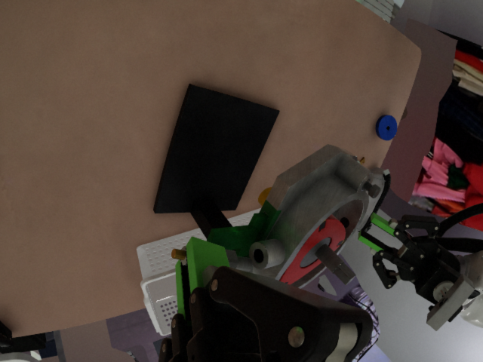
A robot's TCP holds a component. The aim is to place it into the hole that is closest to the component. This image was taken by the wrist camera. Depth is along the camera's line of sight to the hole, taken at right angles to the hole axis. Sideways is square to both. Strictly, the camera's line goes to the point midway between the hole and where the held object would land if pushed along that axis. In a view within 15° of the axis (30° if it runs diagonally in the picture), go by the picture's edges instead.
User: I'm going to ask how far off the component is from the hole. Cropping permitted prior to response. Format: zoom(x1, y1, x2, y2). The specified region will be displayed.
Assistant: zoom(190, 220, 290, 320)
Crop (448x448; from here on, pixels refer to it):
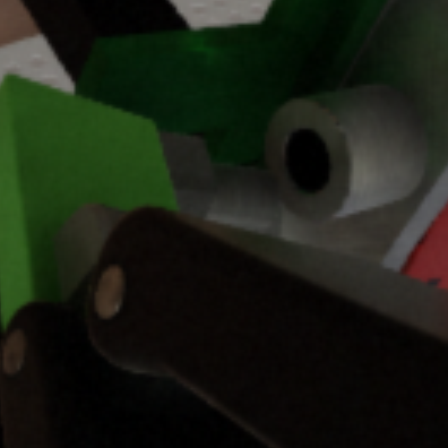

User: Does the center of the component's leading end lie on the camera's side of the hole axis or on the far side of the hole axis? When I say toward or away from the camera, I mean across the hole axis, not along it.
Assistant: far side
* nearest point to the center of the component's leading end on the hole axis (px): (285,164)
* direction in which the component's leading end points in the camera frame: [0.77, 0.30, 0.57]

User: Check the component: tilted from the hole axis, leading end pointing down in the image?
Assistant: yes

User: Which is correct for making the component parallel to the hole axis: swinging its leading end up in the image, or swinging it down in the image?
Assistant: up

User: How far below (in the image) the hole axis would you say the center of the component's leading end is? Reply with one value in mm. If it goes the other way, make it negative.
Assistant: +4.7

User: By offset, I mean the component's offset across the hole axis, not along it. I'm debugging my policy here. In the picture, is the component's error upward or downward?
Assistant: Downward
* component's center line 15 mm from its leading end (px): (185,190)
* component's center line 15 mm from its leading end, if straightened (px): (184,216)
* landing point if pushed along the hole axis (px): (281,195)
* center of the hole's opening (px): (306,160)
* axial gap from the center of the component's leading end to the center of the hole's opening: 4.3 mm
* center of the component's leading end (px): (261,200)
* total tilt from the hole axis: 15°
